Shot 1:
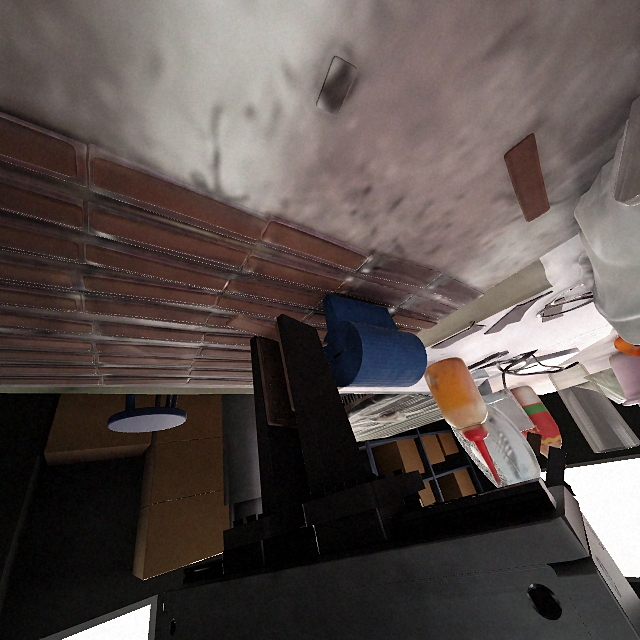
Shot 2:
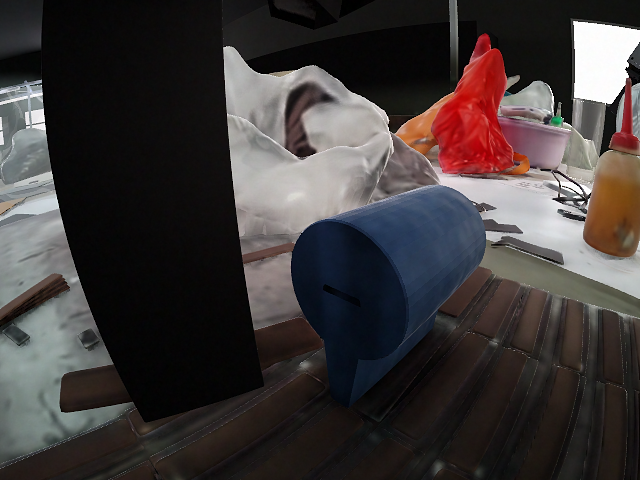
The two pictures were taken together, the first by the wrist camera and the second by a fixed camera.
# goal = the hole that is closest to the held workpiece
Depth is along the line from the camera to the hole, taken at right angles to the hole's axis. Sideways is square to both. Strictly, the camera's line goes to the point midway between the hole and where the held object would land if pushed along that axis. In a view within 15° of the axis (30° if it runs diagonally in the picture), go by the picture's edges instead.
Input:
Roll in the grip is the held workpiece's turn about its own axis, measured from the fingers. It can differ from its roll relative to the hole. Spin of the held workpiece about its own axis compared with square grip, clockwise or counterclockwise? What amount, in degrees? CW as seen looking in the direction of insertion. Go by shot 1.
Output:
9° clockwise

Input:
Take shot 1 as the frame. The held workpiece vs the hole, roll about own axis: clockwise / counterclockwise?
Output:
clockwise

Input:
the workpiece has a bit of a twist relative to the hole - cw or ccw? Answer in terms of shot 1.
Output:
cw

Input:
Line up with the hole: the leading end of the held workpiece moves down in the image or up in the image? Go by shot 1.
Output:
down

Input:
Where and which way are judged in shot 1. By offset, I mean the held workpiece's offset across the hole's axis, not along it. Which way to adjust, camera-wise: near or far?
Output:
Near.

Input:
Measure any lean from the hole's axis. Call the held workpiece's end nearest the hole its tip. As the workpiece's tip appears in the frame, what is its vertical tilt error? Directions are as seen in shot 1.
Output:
Tip tilted down

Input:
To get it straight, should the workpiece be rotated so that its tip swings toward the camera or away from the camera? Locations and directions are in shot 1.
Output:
Toward the camera

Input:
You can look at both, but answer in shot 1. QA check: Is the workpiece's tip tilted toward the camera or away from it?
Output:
The tip is tilted 15° away from the camera.
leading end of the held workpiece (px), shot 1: [321, 347]
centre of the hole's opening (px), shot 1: [339, 353]
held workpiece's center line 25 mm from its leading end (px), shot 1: [293, 338]
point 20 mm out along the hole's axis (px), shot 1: [313, 351]
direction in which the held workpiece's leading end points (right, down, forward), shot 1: [0.63, 0.27, 0.73]
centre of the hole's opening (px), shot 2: [341, 294]
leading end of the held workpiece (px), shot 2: [313, 329]
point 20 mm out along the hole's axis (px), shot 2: [285, 326]
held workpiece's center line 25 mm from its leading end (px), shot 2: [218, 357]
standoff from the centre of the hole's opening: 12.3 mm
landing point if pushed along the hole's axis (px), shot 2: [345, 309]
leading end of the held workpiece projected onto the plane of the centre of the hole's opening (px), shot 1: [336, 349]
